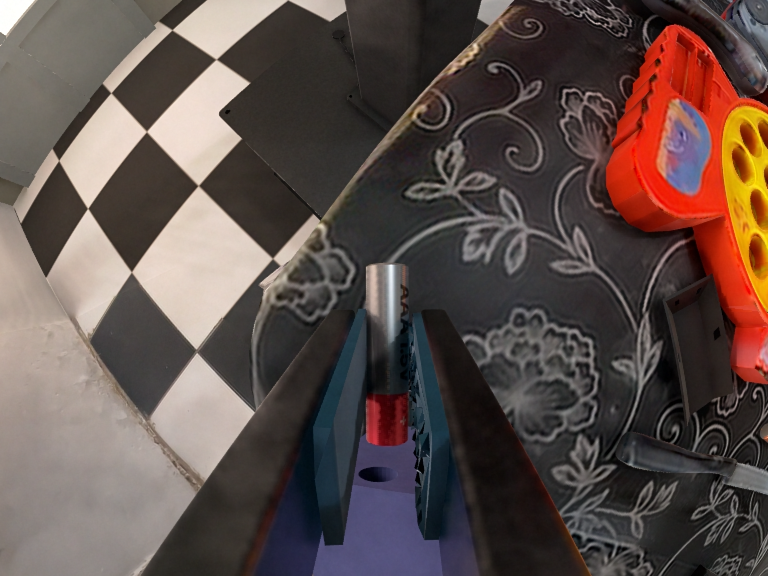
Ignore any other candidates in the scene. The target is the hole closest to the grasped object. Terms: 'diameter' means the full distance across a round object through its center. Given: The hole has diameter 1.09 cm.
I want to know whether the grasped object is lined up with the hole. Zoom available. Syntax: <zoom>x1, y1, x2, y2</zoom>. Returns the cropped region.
<zoom>260, 260, 560, 560</zoom>
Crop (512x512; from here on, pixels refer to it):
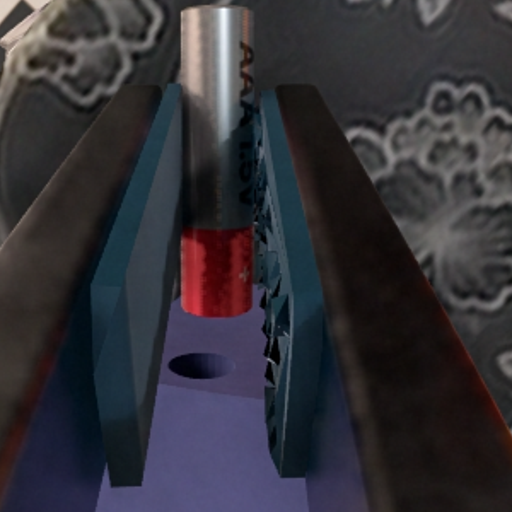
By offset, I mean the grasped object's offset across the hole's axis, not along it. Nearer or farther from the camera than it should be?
nearer
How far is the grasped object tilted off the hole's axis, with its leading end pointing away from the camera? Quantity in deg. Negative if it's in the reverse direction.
0
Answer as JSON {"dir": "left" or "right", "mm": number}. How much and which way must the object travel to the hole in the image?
{"dir": "left", "mm": 2}
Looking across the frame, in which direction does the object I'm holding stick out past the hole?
To the right.
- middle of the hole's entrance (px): x=201, y=365
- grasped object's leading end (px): x=217, y=314
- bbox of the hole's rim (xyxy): [167, 352, 235, 379]
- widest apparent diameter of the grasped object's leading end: 71 px
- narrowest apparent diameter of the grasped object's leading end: 24 px
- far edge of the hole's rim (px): x=202, y=352
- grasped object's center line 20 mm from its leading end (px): x=217, y=180
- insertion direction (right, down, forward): [-0.01, 1.00, -0.08]
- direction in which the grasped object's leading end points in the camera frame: [0.00, 1.00, -0.07]
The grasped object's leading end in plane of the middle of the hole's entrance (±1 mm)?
no
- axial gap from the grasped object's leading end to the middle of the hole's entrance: 12 mm
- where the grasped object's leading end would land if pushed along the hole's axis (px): x=216, y=389
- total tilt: 1°
